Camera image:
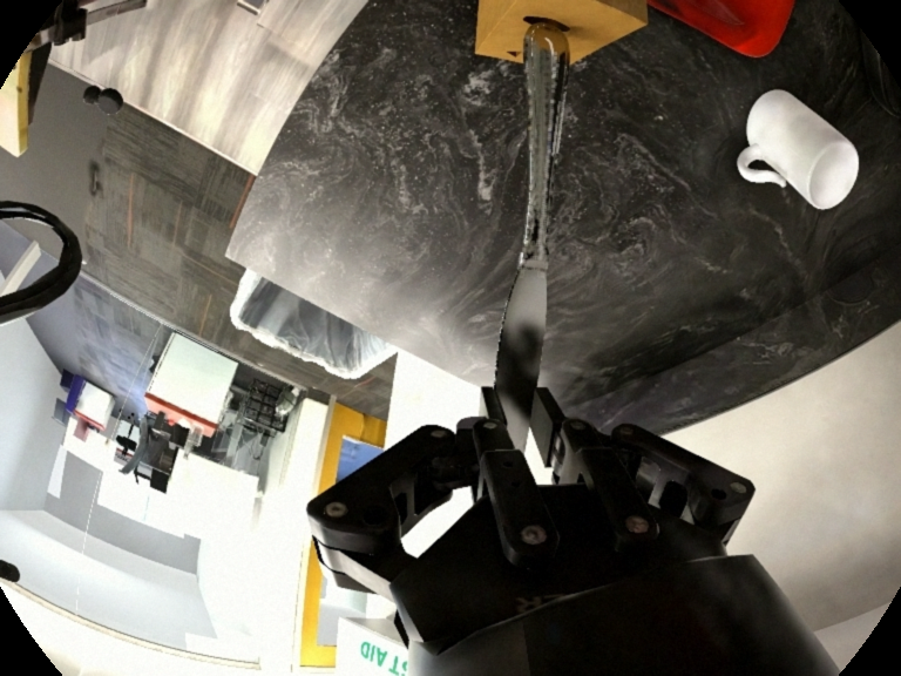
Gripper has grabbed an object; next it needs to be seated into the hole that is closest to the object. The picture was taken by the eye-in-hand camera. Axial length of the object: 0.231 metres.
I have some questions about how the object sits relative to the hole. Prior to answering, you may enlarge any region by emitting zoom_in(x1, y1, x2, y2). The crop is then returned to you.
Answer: zoom_in(430, 0, 640, 210)
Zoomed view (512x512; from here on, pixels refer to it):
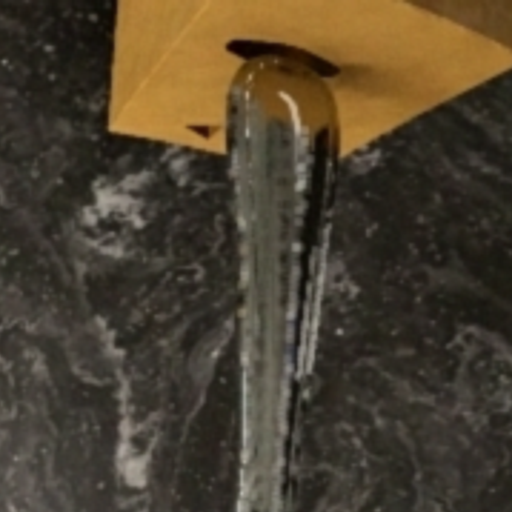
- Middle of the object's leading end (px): (284, 60)
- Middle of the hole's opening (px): (283, 58)
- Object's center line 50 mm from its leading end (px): (279, 282)
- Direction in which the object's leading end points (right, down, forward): [0.07, -0.96, -0.29]
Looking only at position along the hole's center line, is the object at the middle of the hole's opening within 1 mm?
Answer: Yes
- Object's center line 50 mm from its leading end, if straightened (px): (273, 289)
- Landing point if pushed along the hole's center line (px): (284, 58)
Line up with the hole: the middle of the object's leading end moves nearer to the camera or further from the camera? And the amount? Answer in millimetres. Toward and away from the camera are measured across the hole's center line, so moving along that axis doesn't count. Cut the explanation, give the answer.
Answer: Further, 0.1 mm
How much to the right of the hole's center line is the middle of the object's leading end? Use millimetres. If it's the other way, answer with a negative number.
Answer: 0.2
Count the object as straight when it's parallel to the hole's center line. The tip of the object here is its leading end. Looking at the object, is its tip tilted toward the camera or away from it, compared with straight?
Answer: away
